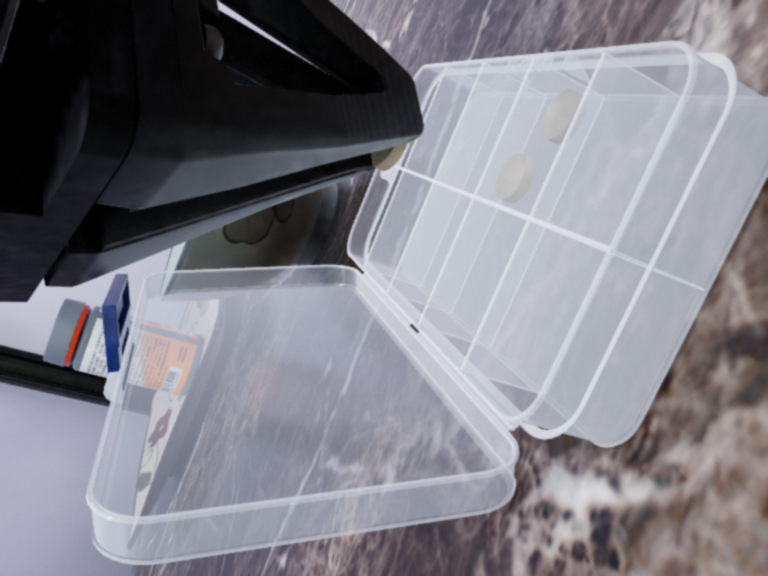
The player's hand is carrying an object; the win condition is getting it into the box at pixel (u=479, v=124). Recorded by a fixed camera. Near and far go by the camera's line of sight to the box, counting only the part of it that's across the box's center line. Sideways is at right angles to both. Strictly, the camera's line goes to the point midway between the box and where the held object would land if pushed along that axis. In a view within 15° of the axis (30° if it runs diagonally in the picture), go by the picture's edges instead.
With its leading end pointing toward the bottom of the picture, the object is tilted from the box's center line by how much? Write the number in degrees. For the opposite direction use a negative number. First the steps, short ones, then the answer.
Leading end at [398, 151]
10 mm back along its center line: [364, 130]
If it were straight, that would be at [360, 135]
The difference has a component of 5.5 px toward the top of the picture
At about 4.4 px/mm, that's 5.5 / 4.4 = 1.2 mm
Its rear end leans asin(1.2 / 10) = 7° that way, so its leading end points toward the bottom of the picture
Answer: 7
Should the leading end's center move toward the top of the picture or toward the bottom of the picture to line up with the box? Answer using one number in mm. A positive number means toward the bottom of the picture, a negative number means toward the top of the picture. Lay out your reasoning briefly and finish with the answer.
Leading end at [398, 151], box at [479, 124]
Gap along the axis ≈ 12.2 mm
Pushed straight in, it lands at [442, 170]
Its miss has a component of 56.6 px toward the bottom of the picture
Scale that way ≈ 4.35 px/mm
Offset = 56.6 / 4.35 = 13.0 mm
Answer: -13.0
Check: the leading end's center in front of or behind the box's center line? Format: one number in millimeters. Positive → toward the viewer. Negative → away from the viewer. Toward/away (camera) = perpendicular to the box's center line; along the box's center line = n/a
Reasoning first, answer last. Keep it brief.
Leading end at [398, 151], box at [479, 124]
Gap along the axis ≈ 12.2 mm
Pushed straight in, it lands at [442, 170]
Its miss has a component of 14.7 px away from the viewer
Scale that way ≈ 1.61 px/mm
Offset = 14.7 / 1.61 = 9.1 mm
Answer: -9.1
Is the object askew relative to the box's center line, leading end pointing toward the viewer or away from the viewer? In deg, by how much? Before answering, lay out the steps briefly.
Leading end at [398, 151]
10 mm back along its center line: [364, 130]
If it were straight, that would be at [360, 135]
The difference has a component of 1.3 px toward the viewer
At about 1.09 px/mm, that's 1.3 / 1.09 = 1.2 mm
Its rear end leans asin(1.2 / 10) = 7° that way, so its leading end points away from the viewer
Answer: away, 7°
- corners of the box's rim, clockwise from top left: [484, 62], [532, 58], [473, 194], [434, 179]
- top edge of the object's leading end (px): [411, 129]
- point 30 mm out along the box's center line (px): [361, 69]
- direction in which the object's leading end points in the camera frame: [0.79, 0.37, 0.49]
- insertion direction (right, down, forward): [0.88, 0.30, 0.35]
